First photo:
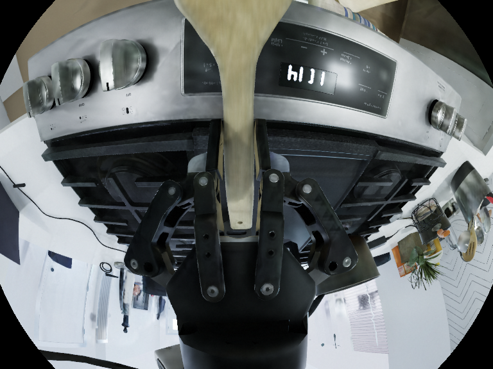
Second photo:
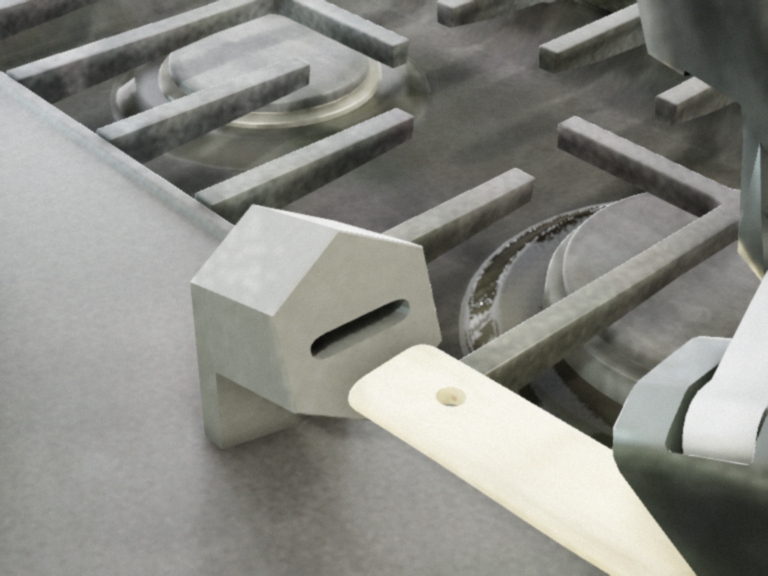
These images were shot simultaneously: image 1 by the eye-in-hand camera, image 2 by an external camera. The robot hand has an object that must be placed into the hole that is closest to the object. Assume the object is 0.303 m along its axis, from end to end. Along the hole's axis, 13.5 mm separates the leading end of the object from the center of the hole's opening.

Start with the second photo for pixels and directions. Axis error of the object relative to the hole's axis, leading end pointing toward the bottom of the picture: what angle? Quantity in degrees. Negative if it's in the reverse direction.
-7

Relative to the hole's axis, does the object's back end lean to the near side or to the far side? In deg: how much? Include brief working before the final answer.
If it were straight, the object would be seen about 38° from end-on
It's seen about 58° from end-on
Its back end leans 58 - 38 = 20° to the far side, so its leading end points to the near side
Answer: 20° to the far side
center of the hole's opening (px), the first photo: (236, 232)
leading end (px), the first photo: (241, 227)
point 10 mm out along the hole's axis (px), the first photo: (237, 231)
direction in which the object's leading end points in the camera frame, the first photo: [0.00, 0.65, 0.76]
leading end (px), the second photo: (384, 371)
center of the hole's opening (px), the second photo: (361, 328)
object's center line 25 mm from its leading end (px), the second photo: (474, 424)
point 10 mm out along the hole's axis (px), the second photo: (387, 338)
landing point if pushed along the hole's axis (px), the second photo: (350, 356)
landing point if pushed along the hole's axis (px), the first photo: (239, 229)

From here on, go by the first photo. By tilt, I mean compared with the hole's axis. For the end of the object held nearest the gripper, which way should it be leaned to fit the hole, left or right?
right

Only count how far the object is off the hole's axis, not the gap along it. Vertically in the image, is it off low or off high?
High

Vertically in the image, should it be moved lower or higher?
Lower
